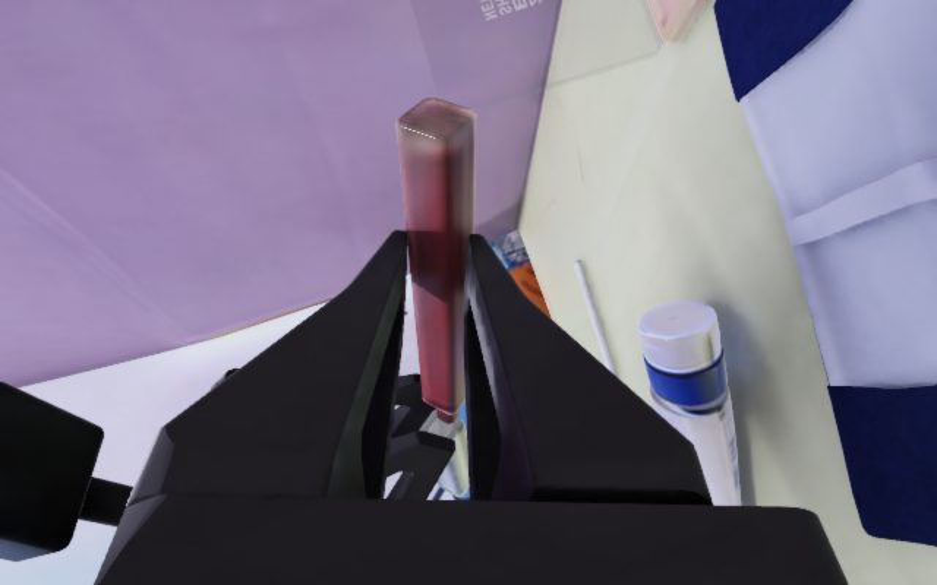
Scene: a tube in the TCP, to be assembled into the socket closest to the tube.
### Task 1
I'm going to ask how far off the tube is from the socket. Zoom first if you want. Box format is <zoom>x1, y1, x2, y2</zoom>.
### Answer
<zoom>370, 320, 520, 470</zoom>
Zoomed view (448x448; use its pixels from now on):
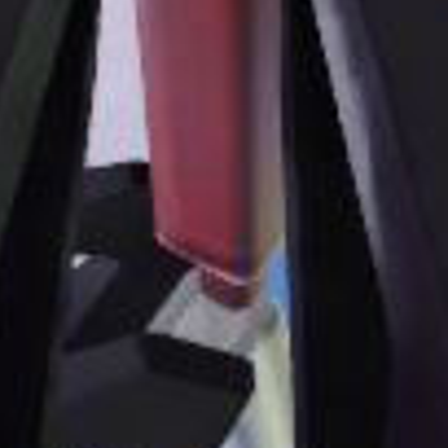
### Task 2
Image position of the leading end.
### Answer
(233, 281)
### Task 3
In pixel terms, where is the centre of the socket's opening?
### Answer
(211, 325)
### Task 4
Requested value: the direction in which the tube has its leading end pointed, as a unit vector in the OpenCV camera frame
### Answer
[0.00, 0.68, 0.73]
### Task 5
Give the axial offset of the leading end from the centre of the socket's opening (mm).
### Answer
1 mm
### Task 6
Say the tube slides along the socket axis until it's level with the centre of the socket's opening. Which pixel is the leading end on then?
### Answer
(235, 287)
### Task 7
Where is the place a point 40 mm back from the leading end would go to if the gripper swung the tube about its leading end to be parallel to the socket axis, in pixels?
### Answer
(168, 68)
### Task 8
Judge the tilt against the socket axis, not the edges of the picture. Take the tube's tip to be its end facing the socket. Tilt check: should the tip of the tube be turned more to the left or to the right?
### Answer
right
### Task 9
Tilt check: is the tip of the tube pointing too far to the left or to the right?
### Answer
left
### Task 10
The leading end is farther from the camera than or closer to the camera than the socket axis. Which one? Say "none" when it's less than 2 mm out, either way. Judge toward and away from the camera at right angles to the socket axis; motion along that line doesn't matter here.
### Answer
Farther
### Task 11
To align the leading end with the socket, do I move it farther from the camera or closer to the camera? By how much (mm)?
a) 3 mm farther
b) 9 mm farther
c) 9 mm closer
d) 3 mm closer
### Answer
d
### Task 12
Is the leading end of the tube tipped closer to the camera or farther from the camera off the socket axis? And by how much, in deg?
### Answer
Closer, 1 degree
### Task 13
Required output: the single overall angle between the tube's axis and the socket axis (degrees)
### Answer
7 degrees
